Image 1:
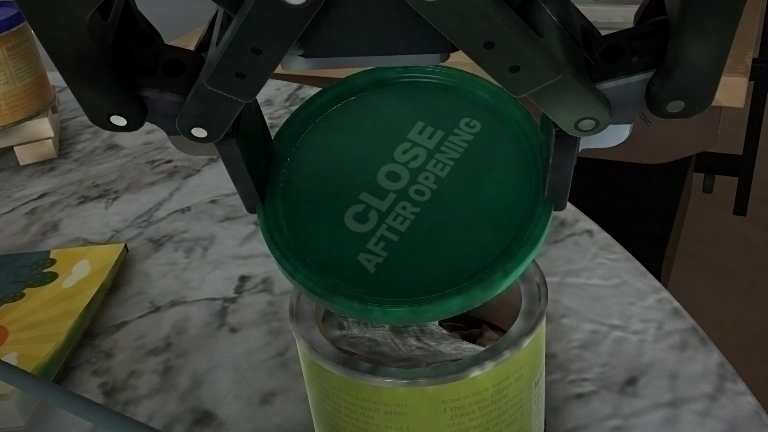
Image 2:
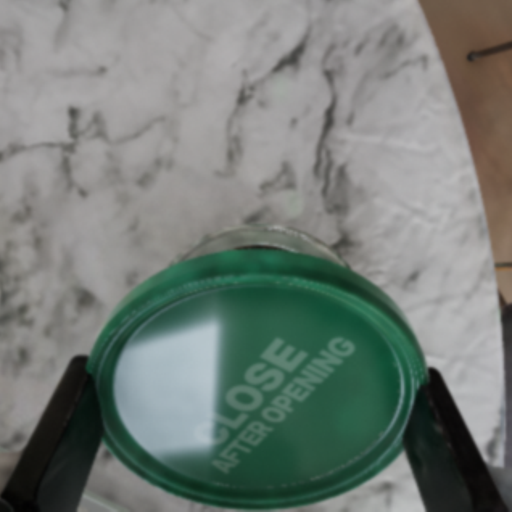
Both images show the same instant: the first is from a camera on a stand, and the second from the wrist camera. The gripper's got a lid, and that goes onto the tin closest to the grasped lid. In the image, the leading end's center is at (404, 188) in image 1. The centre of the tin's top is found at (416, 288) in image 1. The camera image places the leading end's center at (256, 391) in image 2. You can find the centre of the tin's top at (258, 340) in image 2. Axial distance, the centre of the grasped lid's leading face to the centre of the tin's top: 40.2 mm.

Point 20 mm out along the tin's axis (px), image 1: (410, 238)
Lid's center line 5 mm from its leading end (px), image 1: (403, 178)
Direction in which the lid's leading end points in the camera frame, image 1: [0.10, 0.52, 0.85]
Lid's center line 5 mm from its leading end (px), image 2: (256, 406)
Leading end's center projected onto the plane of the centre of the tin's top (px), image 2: (257, 351)
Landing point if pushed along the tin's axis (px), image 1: (415, 296)
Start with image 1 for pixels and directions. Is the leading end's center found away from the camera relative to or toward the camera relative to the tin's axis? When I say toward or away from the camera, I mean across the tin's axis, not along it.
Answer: Toward
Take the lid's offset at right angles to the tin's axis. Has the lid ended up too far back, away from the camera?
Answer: No
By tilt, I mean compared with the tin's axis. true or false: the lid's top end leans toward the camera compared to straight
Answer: true
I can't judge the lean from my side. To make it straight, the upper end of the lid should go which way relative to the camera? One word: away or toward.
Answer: away
